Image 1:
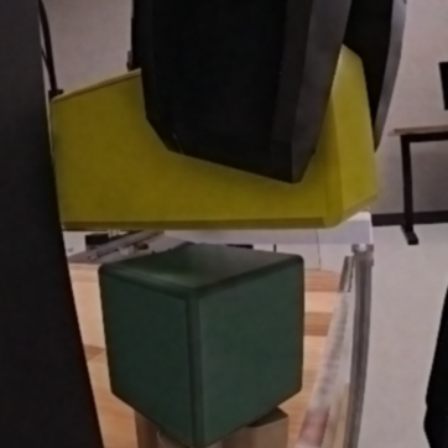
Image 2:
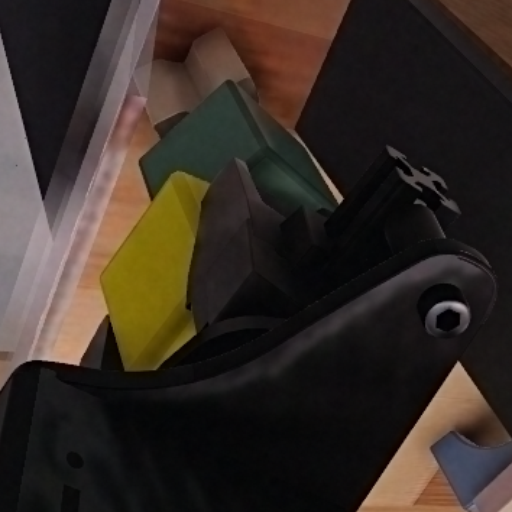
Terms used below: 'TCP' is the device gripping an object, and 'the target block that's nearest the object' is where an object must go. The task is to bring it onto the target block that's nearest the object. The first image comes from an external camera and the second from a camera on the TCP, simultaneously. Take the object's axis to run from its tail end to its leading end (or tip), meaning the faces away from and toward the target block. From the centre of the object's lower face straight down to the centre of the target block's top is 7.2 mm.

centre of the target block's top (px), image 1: [198, 260]
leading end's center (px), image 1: [210, 219]
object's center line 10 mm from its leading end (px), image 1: [205, 168]
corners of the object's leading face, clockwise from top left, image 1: [57, 230], [143, 213], [379, 204], [339, 230]
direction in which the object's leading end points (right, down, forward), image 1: [0.10, 0.99, 0.01]
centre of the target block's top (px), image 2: [258, 230]
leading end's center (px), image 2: [255, 266]
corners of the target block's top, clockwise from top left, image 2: [161, 240], [268, 146], [351, 221], [250, 305]
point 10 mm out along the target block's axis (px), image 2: [273, 260]
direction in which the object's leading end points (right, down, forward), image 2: [-0.29, -0.59, 0.75]
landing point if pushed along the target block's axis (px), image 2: [245, 244]
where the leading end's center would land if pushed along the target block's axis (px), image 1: [213, 255]
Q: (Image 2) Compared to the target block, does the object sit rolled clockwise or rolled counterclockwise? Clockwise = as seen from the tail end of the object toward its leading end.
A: counterclockwise
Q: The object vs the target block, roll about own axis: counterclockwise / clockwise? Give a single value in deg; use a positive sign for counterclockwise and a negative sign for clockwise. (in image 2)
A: 14
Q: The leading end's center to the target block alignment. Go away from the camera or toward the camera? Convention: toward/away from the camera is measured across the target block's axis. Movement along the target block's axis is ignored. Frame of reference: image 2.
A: toward
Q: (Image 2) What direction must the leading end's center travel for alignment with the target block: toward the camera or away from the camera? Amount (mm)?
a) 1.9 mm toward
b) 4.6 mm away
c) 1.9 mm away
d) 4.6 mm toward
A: a
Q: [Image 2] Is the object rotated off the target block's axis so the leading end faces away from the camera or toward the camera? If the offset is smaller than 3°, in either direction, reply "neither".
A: neither
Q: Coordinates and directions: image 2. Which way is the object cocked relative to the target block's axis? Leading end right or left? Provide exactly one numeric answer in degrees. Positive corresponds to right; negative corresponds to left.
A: -1
